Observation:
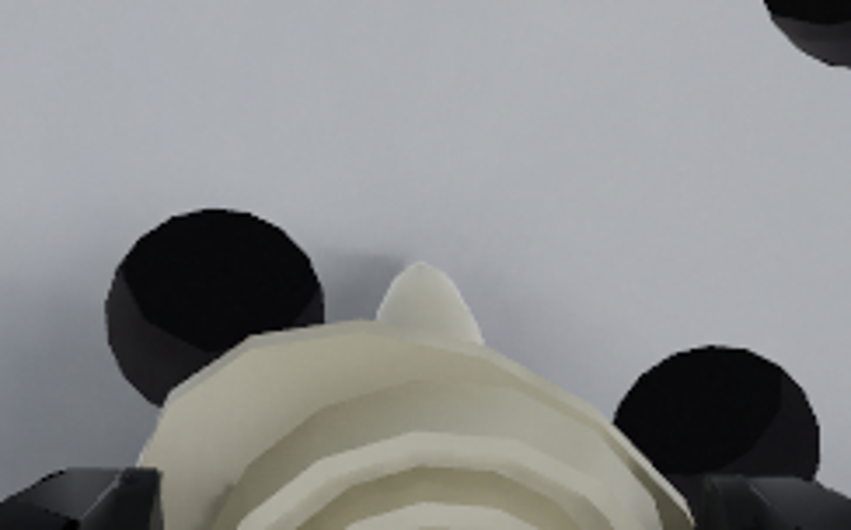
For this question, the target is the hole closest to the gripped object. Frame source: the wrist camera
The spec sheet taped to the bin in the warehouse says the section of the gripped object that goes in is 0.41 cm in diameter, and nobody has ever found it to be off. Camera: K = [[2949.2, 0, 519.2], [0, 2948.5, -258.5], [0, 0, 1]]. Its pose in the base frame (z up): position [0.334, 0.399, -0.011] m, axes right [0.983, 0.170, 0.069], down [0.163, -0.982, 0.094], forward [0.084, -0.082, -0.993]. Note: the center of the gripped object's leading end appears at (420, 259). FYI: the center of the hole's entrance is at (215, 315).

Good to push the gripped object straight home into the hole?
No. Swing the gripped object's back end 5° toward the camera, pivoting on its leading end. Shift the gripped object 9.5 mm left and 3.2 mm away from the camera. Then slide it straight in.
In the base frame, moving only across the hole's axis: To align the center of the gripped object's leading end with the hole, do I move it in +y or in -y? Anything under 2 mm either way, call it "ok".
-y
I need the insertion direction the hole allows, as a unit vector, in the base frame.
[0.00, 0.00, -1.00]
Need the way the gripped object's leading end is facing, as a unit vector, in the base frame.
[0.00, 0.09, -1.00]
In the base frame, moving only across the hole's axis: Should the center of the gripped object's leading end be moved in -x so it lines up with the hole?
Yes
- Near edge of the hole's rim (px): (214, 207)
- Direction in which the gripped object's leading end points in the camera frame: [-0.05, -0.19, 0.98]
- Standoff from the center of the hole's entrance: 2.4 mm
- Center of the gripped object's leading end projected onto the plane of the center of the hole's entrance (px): (418, 245)
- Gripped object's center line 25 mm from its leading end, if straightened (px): (443, 438)
